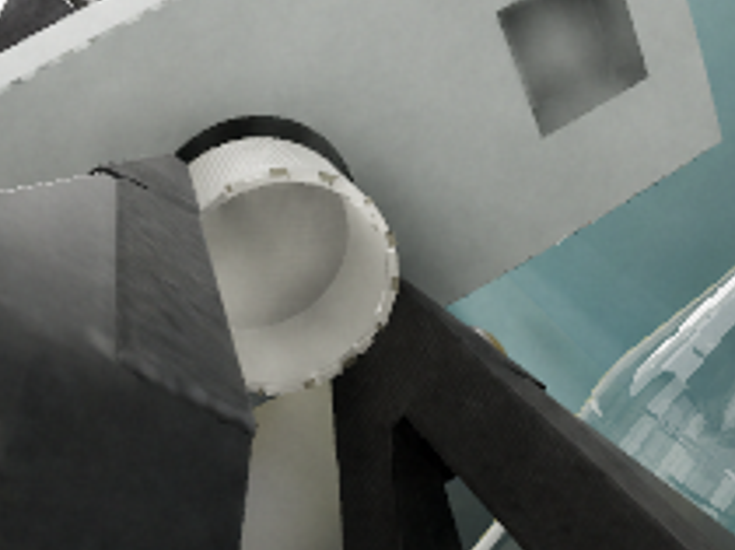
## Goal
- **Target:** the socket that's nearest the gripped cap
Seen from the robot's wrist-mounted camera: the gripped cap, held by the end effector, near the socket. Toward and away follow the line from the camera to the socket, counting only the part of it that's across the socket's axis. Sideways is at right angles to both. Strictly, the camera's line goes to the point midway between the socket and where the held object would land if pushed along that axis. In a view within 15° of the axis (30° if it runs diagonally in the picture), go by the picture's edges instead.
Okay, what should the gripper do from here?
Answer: Move the gripped cap 1.3 mm to the right and 1.0 mm nearer to the camera. Then guide it straight in.
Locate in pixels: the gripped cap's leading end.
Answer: (253,236)
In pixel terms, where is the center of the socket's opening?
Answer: (254,219)
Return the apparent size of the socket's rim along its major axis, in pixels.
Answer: 214 px
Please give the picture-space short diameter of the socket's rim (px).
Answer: 195 px
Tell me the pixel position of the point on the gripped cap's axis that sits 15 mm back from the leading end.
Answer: (277,278)
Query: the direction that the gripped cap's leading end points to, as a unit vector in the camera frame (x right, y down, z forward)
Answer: [-0.13, -0.29, 0.95]
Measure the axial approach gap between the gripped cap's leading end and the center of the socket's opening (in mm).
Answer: 2.6 mm
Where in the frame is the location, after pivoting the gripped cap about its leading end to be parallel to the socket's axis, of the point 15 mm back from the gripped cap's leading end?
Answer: (275,280)
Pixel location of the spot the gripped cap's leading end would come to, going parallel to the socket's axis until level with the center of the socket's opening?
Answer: (249,229)
